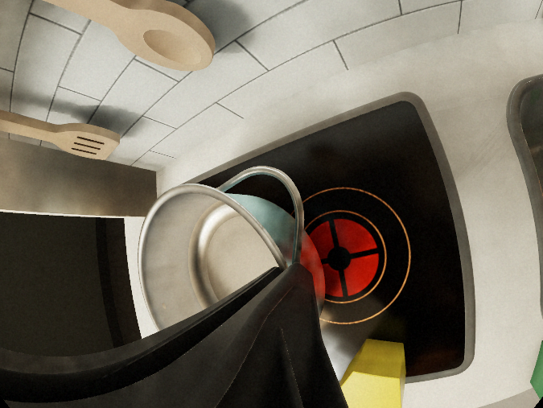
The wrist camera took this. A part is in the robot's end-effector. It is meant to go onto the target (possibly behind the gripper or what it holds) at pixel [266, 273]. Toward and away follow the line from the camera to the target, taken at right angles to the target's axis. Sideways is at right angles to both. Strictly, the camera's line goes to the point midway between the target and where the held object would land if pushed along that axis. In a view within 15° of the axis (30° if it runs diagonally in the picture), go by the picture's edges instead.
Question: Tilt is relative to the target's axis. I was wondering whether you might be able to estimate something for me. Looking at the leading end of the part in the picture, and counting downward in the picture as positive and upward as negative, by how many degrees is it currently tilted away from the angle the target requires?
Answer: -6.1°

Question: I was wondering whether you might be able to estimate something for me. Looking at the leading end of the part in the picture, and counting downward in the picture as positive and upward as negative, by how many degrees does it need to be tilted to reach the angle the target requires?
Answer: +6.1°

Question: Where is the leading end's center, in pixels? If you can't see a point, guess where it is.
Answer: [250, 275]

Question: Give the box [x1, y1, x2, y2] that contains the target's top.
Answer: [160, 96, 464, 366]

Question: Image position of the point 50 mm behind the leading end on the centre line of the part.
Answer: [196, 299]

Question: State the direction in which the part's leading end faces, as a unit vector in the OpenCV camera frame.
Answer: [0.50, 0.02, 0.87]

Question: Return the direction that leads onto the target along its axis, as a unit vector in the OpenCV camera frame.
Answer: [0.52, 0.12, 0.85]

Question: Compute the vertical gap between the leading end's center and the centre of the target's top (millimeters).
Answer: 17 mm

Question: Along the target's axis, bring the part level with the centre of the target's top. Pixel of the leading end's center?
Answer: [264, 271]

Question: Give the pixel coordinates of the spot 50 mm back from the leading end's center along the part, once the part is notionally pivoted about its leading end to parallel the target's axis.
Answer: [194, 289]

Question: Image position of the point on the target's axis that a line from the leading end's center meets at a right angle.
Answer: [252, 277]

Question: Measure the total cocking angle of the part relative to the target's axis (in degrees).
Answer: 6.2 degrees
